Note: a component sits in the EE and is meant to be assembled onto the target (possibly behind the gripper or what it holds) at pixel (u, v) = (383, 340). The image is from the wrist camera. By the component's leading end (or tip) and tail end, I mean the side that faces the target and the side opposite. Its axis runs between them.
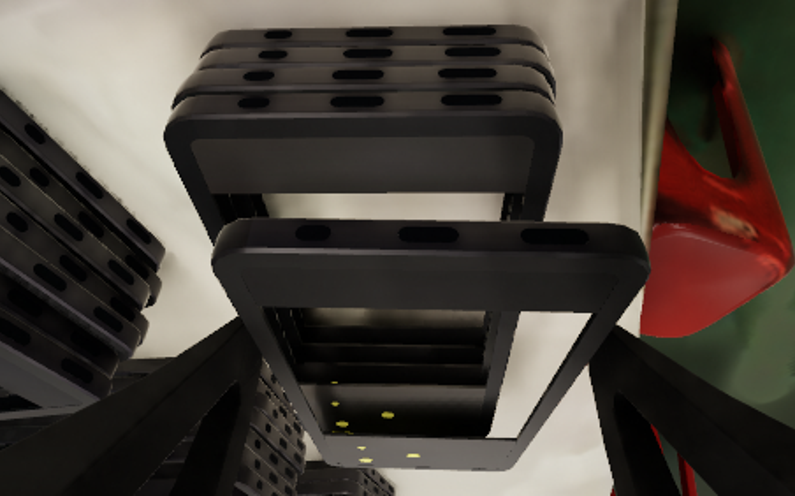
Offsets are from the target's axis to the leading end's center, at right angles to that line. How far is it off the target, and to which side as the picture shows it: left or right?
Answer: 11.3 mm to the right

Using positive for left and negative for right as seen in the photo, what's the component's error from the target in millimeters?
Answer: -11.3 mm

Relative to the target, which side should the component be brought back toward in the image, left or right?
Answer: Left

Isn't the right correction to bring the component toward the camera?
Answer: Yes

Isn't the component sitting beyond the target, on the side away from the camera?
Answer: Yes

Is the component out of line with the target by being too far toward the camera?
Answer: No

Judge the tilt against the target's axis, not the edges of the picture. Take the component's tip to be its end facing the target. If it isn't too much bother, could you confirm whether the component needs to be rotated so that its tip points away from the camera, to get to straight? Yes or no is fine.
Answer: Yes

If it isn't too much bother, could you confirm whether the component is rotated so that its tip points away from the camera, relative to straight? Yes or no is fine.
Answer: No

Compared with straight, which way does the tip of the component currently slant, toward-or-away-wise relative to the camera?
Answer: Toward the camera
